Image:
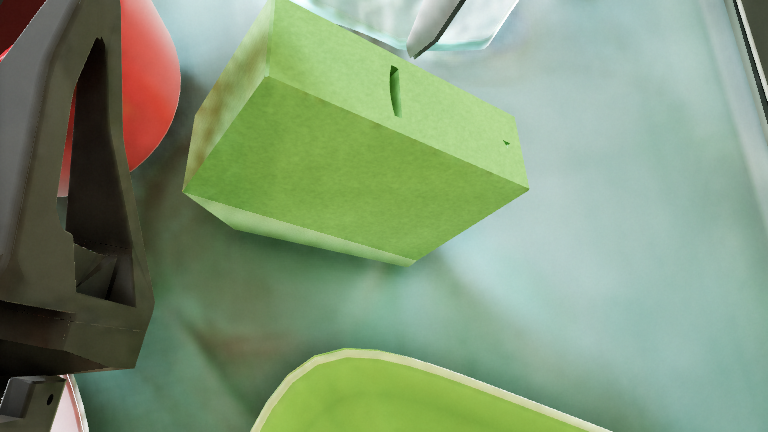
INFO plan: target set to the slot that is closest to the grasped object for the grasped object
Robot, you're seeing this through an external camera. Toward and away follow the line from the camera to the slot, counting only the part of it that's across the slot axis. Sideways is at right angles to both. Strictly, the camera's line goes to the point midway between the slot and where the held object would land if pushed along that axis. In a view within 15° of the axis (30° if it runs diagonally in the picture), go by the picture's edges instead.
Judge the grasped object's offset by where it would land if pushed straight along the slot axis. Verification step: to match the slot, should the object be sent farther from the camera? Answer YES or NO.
YES
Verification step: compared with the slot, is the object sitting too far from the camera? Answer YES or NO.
NO
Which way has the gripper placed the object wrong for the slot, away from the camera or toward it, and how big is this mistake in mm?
Toward the camera, 5.3 mm.
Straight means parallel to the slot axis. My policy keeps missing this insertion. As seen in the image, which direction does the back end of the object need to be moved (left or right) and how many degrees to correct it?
Right, 9 degrees
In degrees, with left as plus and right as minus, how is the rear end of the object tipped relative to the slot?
+9°
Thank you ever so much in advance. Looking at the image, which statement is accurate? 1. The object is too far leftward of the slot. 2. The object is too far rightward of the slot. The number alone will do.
1
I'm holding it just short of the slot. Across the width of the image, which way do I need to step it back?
To the right.
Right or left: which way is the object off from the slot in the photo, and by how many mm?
Left, 4.0 mm
